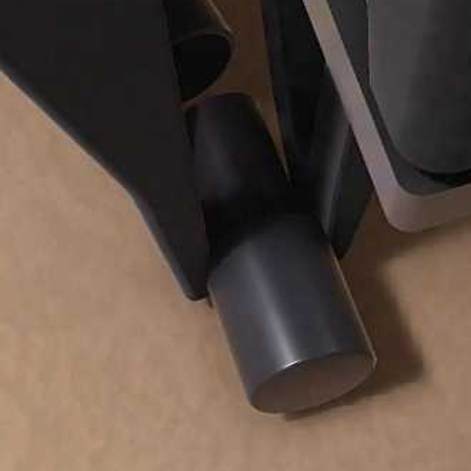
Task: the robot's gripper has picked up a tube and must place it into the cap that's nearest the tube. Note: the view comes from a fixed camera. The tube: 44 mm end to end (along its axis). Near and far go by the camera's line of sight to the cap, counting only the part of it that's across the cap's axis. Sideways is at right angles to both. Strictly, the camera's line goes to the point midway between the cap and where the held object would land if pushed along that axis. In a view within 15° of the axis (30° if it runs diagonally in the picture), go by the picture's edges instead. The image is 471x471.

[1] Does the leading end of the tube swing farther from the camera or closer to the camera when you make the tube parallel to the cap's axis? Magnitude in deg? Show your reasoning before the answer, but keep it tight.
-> If it were straight, the tube would be seen about 61° from end-on
It's seen about 57° from end-on
Its back end leans 61 - 57 = 4° closer to the camera, so its leading end points farther from the camera
Answer: 4 deg closer

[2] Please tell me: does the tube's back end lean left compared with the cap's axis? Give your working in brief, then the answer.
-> Leading end at (214, 123)
30 mm back along its center line: (280, 297)
If it were straight, that would be at (314, 287)
The difference has a component of 34.1 px left
At about 7.48 px/mm, that's 34.1 / 7.48 = 4.6 mm
Its back end leans asin(4.6 / 30) = 9° that way, so its leading end points right
Answer: Yes

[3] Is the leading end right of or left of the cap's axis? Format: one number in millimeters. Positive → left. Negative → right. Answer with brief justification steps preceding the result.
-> Leading end at (214, 123), cap at (184, 72)
Gap along the axis ≈ 10.3 mm
Pushed straight in, it lands at (183, 71)
Its miss has a component of 0.2 px left
Scale that way ≈ 6.88 px/mm
Offset = 0.2 / 6.88 = 0.0 mm
Answer: 0.0
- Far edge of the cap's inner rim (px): (198, 95)
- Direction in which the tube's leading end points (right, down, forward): [-0.24, -0.89, 0.39]
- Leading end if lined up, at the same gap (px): (215, 124)
